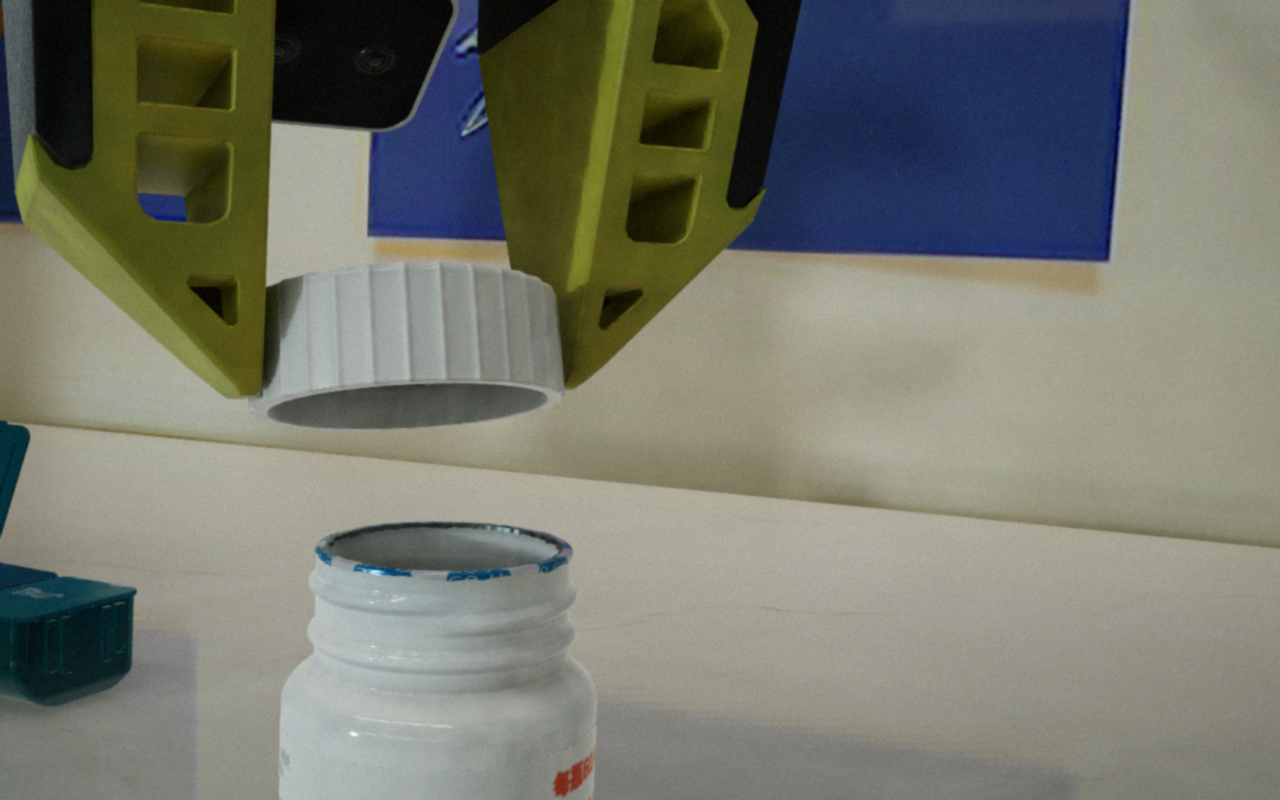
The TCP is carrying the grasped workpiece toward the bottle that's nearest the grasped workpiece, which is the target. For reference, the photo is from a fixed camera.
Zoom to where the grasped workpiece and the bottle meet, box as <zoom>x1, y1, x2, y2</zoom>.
<zoom>90, 20, 730, 660</zoom>
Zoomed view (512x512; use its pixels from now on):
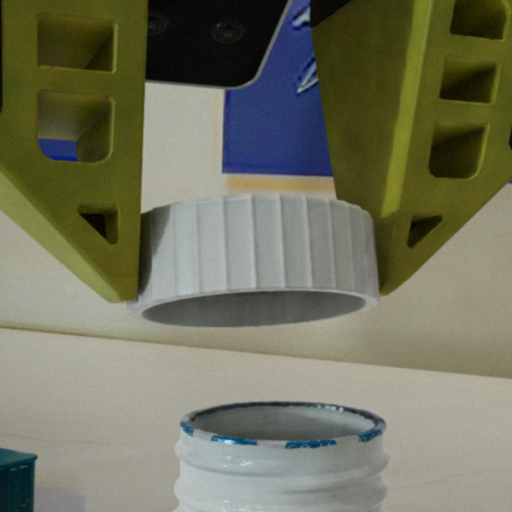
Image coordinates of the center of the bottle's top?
[284, 419]
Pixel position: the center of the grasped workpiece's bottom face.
[256, 310]
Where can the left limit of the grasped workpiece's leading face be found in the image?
[127, 317]
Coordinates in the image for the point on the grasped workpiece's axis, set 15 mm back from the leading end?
[251, 224]
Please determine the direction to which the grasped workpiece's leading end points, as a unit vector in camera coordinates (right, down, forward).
[0.08, 0.99, -0.15]
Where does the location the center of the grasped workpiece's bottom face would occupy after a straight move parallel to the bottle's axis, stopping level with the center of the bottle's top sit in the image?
[253, 421]
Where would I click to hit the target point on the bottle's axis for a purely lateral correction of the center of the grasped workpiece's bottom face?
[287, 310]
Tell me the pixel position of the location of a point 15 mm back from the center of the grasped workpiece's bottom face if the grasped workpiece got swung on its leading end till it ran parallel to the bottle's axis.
[258, 222]
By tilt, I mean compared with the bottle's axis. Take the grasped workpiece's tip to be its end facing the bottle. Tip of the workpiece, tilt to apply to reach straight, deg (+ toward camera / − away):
-15°
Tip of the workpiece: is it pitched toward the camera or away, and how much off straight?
Toward, 15°
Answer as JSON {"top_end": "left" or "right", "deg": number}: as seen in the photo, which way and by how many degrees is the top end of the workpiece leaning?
{"top_end": "left", "deg": 5}
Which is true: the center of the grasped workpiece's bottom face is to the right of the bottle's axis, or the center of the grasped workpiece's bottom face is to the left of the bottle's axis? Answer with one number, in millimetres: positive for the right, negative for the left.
-5
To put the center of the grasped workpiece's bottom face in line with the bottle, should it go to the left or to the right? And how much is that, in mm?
right, 5 mm
